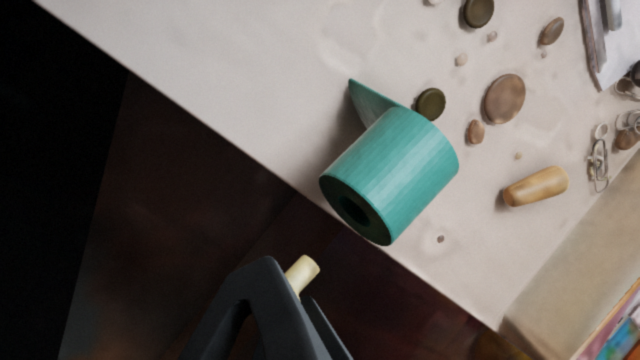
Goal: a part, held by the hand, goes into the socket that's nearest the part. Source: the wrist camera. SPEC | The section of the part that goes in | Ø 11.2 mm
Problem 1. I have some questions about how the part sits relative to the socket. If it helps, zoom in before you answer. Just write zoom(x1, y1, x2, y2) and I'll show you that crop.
zoom(230, 170, 380, 320)
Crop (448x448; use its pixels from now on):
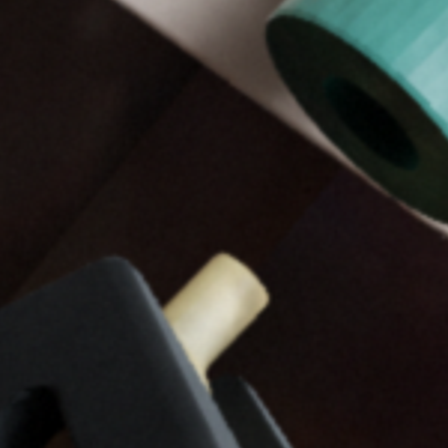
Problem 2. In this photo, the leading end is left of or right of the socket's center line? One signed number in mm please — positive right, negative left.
1.5
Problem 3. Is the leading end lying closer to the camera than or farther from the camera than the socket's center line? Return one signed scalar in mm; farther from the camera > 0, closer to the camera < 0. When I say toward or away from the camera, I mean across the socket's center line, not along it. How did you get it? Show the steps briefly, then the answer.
Leading end at [245, 275], socket at [370, 123]
Gap along the axis ≈ 17.9 mm
Pushed straight in, it lands at [373, 143]
Its miss has a component of 12.7 px farther from the camera
Scale that way ≈ 3.21 px/mm
Offset = 12.7 / 3.21 = 4.0 mm
Answer: 4.0
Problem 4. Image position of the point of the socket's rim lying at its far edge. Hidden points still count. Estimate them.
[357, 137]
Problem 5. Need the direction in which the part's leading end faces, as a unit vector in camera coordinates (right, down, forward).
[0.68, -0.66, 0.33]
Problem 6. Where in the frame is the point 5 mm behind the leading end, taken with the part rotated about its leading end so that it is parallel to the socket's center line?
[208, 313]
